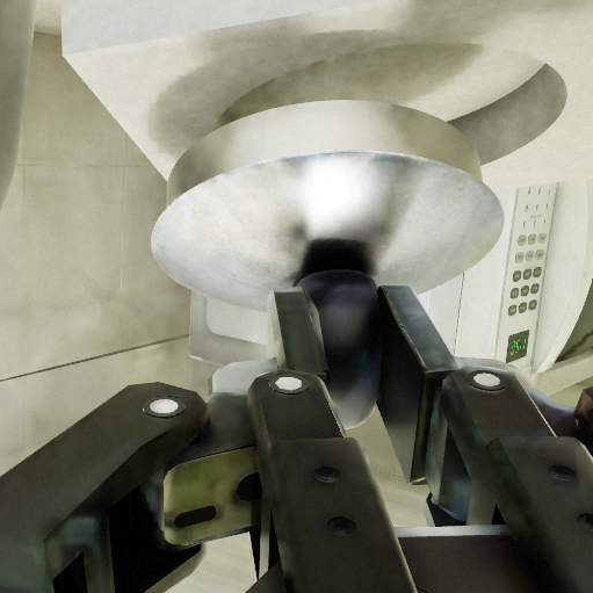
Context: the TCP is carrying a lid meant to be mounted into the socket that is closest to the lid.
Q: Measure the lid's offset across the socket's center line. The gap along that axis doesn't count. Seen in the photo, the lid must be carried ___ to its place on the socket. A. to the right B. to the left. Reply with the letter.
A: A
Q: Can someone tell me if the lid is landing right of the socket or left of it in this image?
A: It's landing left of it.
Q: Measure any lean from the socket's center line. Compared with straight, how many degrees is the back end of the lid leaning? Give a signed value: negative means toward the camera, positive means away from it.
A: -10°
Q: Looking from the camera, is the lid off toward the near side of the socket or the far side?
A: Near side
